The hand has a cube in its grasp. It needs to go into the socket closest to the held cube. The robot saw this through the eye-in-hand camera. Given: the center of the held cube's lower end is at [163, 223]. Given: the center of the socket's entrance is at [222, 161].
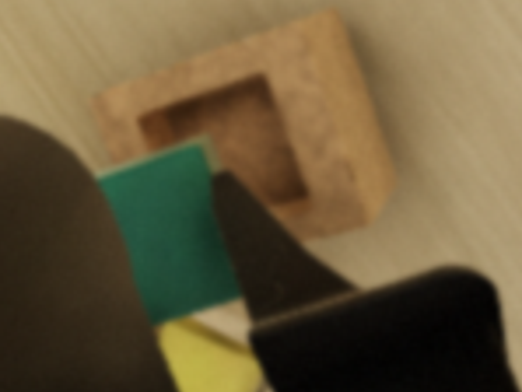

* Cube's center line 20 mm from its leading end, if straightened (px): [122, 254]
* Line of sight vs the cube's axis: 14°
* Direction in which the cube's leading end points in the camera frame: [0.18, -0.08, 0.98]
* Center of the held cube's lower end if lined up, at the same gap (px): [191, 183]
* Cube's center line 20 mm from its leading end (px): [150, 242]
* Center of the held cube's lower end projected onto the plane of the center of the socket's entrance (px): [196, 199]
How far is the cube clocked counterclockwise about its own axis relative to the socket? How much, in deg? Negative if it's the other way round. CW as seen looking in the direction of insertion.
0
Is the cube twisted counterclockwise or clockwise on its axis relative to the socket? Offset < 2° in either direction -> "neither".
neither
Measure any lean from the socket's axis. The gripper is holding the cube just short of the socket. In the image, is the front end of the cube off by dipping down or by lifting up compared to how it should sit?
down
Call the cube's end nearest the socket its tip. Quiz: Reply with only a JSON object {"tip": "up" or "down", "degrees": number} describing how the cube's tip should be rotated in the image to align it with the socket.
{"tip": "up", "degrees": 9}
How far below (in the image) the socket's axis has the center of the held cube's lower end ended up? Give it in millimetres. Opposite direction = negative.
10.4
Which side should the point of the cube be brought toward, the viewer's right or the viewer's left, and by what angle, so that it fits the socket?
The viewer's right, 17°
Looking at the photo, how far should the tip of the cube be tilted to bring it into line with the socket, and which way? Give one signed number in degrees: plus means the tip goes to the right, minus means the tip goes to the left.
17°
